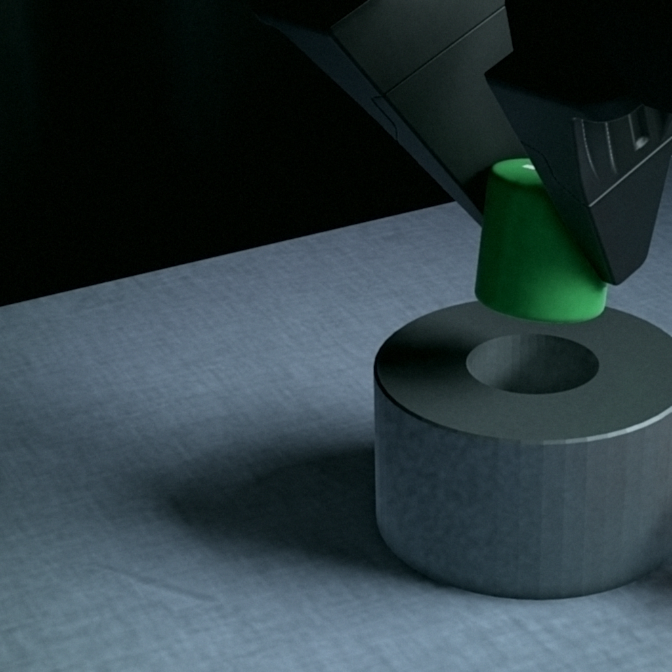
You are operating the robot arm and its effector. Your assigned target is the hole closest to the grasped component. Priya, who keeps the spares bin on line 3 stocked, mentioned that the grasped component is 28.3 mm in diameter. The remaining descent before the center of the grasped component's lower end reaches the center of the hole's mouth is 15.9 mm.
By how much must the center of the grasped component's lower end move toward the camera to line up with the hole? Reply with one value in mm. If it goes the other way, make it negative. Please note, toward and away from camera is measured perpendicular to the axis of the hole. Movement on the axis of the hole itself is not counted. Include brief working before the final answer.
Bottom at (538, 303), hole at (532, 363)
Gap along the axis ≈ 15.9 mm
Pushed straight in, it lands at (536, 368)
Its miss has a component of 5.1 px toward the camera
Scale that way ≈ 2.06 px/mm
Offset = 5.1 / 2.06 = 2.5 mm
Answer: -2.5
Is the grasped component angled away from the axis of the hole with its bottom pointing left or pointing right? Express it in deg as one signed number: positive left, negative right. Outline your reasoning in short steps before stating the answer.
Bottom at (538, 303)
20 mm back along its center line: (549, 215)
If it were straight, that would be at (540, 218)
The difference has a component of 9.1 px right
At about 4.71 px/mm, that's 9.1 / 4.71 = 1.9 mm
Its back end leans asin(1.9 / 20) = 5° that way, so its bottom points left
Answer: 5
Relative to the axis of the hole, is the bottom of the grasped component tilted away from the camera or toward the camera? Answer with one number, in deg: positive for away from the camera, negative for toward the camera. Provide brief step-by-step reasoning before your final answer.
If it were straight, the grasped component would be seen about 65° from end-on
It's seen about 73° from end-on
Its back end leans 73 - 65 = 8° away from the camera, so its bottom points toward the camera
Answer: -8
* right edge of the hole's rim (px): (599, 364)
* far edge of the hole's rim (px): (533, 333)
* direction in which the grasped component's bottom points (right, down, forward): [-0.08, 0.94, 0.32]
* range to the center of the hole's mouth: 41.0 cm
